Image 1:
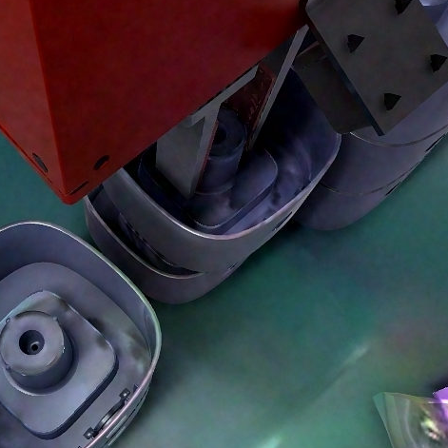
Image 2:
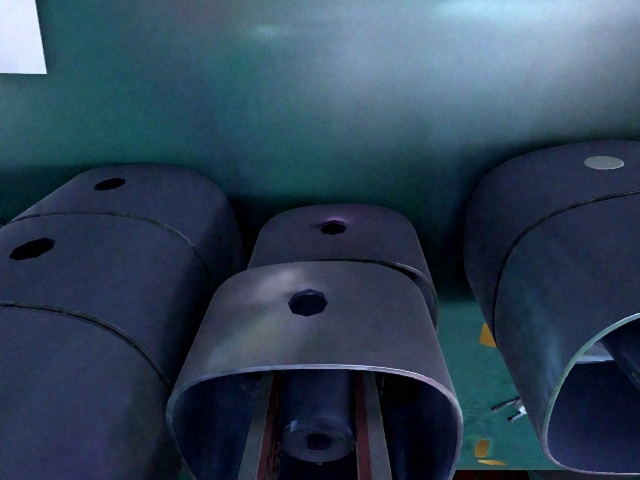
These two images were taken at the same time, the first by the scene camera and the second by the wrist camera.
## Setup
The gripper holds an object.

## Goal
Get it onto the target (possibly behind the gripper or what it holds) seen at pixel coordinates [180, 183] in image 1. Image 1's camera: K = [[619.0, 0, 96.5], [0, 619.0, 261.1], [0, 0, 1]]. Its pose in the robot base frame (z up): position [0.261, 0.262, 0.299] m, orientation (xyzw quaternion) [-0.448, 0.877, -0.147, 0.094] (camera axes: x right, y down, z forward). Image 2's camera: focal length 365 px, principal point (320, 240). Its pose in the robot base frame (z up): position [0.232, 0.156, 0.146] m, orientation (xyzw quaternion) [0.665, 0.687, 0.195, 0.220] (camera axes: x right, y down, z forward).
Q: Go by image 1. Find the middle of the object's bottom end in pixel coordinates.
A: (202, 175)

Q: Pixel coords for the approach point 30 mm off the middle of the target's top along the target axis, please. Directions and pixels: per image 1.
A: (187, 149)

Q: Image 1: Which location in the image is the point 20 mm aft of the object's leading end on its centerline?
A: (209, 153)

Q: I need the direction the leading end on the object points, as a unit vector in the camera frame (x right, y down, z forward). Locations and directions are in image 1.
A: [0.03, 0.31, 0.95]

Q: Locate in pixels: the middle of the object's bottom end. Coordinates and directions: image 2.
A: (320, 345)

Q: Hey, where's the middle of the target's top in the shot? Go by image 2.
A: (337, 338)

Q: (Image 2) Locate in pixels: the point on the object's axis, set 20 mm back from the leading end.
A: (318, 390)

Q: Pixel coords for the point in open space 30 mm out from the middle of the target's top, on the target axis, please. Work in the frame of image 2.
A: (337, 406)

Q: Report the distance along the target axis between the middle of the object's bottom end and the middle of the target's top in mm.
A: 8.5 mm

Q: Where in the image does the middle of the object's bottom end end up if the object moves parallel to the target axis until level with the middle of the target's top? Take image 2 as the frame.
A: (321, 328)

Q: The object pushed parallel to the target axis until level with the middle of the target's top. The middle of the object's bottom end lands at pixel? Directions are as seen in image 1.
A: (200, 183)

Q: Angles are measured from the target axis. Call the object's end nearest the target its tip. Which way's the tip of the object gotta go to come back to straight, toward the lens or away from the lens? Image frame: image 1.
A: Toward

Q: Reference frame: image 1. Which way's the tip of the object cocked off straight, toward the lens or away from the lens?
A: Away

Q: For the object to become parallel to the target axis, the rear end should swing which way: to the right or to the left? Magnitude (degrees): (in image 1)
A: 1° left

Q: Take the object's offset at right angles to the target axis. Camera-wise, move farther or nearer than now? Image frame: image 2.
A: Farther

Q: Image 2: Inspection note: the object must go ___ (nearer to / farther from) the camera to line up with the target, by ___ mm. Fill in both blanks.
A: Farther from, 5.6 mm

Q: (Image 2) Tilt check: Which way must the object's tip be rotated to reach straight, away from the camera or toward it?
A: The tip must be rotated 2° toward the camera.

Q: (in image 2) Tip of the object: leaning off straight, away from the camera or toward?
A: Away
